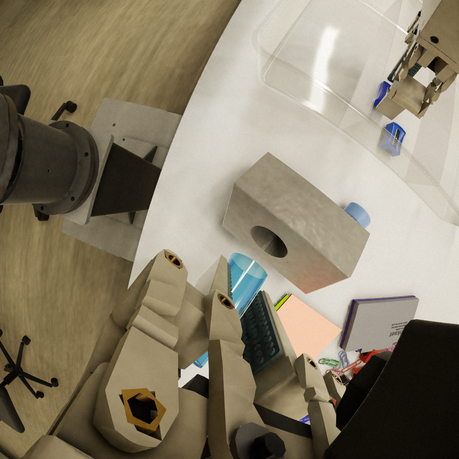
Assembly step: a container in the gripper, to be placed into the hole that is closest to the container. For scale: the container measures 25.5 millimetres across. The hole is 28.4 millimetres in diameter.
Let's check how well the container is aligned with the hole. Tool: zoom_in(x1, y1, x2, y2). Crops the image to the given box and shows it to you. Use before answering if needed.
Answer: zoom_in(210, 190, 320, 300)
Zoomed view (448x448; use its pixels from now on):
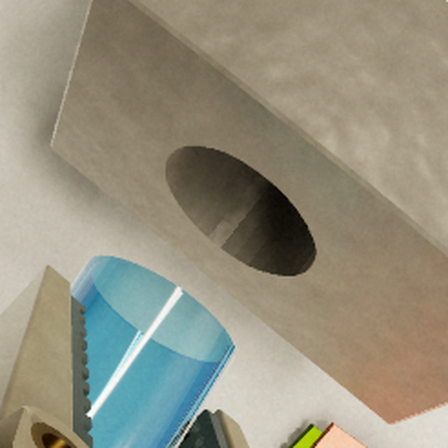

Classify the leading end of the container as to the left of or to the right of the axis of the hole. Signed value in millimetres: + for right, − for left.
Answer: 0

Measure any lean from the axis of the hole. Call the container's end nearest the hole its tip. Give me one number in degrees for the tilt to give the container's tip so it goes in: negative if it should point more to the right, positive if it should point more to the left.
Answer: -5°

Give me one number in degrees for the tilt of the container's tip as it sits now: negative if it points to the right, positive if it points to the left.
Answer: +5°

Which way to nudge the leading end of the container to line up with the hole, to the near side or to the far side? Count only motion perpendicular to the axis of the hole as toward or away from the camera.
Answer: Far side

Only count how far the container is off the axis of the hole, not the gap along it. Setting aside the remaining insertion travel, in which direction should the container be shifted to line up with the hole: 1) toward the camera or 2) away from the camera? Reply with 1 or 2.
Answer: 2
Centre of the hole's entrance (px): (238, 213)
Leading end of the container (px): (158, 312)
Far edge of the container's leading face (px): (141, 334)
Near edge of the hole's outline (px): (266, 177)
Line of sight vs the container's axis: 70 degrees
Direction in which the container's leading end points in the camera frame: [0.56, -0.72, 0.41]
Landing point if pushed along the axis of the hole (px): (245, 204)
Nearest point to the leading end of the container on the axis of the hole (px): (152, 319)
